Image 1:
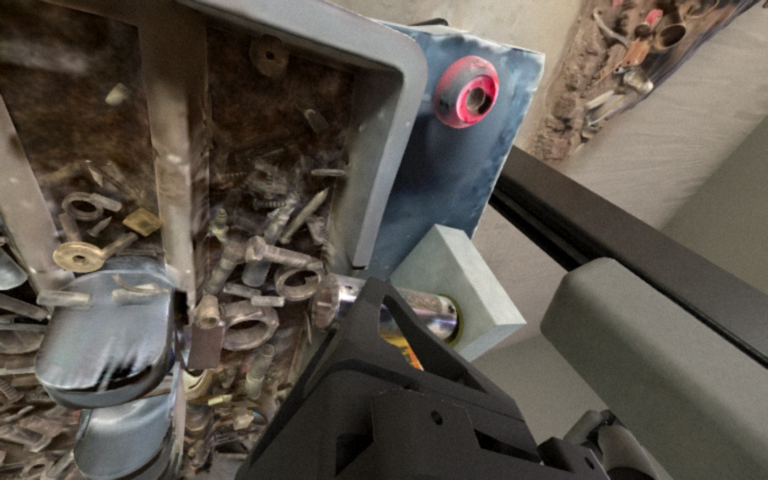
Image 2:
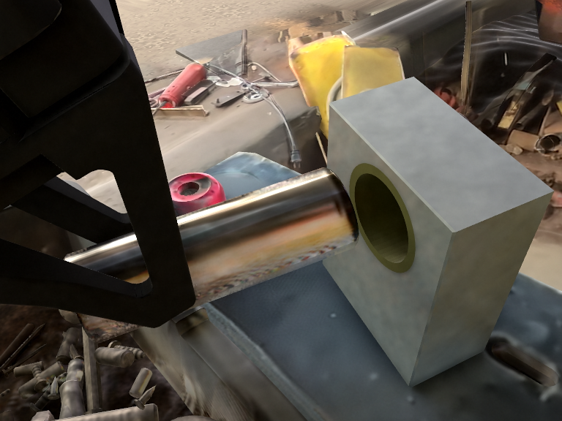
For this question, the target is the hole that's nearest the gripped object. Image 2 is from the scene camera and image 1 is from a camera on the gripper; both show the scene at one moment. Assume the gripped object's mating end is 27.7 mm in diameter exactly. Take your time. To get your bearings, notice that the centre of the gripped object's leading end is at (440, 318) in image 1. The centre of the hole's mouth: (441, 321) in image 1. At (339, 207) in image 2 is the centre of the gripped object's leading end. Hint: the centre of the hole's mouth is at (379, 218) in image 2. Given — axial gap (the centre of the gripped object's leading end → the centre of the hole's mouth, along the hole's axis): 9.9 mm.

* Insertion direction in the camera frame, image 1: [0.79, 0.14, 0.59]
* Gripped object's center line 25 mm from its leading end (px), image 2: (266, 234)
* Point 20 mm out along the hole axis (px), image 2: (324, 240)
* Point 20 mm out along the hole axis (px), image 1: (419, 322)
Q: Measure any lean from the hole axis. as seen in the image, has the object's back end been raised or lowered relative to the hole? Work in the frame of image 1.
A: it's been raised.
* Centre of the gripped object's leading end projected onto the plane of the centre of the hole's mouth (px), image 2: (366, 197)
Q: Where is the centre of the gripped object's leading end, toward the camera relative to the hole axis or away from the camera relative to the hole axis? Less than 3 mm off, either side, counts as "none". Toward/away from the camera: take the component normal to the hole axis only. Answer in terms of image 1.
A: Toward
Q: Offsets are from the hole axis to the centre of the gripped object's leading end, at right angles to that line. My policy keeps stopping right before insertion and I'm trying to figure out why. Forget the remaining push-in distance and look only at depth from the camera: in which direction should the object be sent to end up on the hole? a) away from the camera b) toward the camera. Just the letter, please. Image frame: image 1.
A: a
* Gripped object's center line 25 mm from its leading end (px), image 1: (411, 314)
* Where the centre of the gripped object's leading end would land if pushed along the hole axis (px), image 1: (450, 318)
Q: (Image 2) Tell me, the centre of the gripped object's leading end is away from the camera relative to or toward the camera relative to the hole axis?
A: Away
